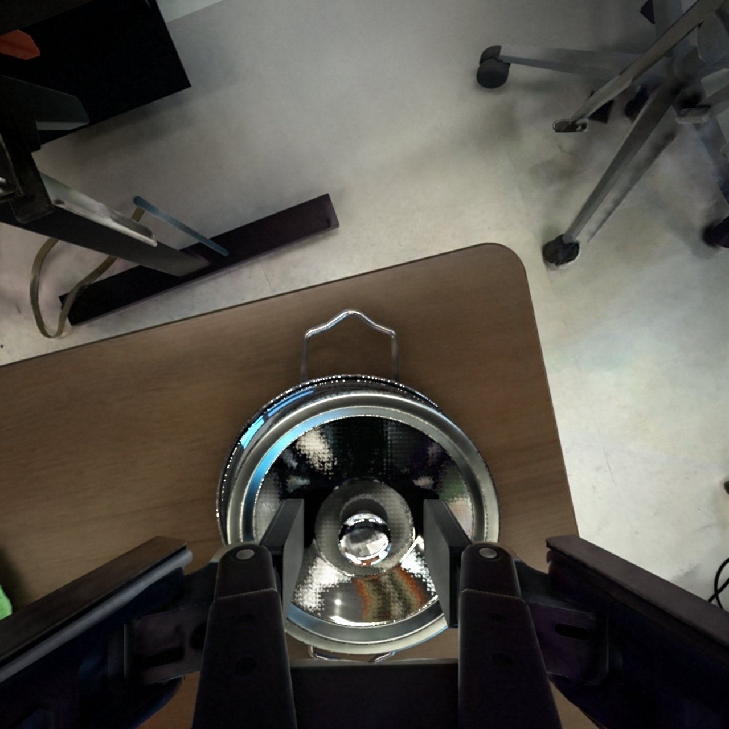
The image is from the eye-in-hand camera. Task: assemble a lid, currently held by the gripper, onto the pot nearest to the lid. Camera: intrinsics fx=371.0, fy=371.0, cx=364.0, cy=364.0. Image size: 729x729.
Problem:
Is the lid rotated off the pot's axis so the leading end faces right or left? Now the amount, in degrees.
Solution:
right, 1 deg
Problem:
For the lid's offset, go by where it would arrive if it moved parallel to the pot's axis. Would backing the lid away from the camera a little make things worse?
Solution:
Yes
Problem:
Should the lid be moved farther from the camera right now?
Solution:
No
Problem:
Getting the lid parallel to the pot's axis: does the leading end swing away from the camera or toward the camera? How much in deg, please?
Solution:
toward, 1 deg
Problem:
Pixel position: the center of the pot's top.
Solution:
(351, 507)
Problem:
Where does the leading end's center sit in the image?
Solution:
(364, 522)
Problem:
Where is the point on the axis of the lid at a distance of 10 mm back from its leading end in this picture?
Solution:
(365, 537)
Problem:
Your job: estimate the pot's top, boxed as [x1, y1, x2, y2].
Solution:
[215, 374, 483, 631]
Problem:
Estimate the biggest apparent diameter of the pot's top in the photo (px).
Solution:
268 px
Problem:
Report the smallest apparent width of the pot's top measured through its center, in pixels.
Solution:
255 px
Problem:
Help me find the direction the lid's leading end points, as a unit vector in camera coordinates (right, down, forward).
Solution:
[-0.01, -0.08, 1.00]
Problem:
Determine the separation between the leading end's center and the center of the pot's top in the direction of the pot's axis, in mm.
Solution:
1 mm
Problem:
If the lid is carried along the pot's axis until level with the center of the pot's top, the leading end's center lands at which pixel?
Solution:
(364, 520)
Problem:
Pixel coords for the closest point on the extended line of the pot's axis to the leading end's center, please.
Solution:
(351, 509)
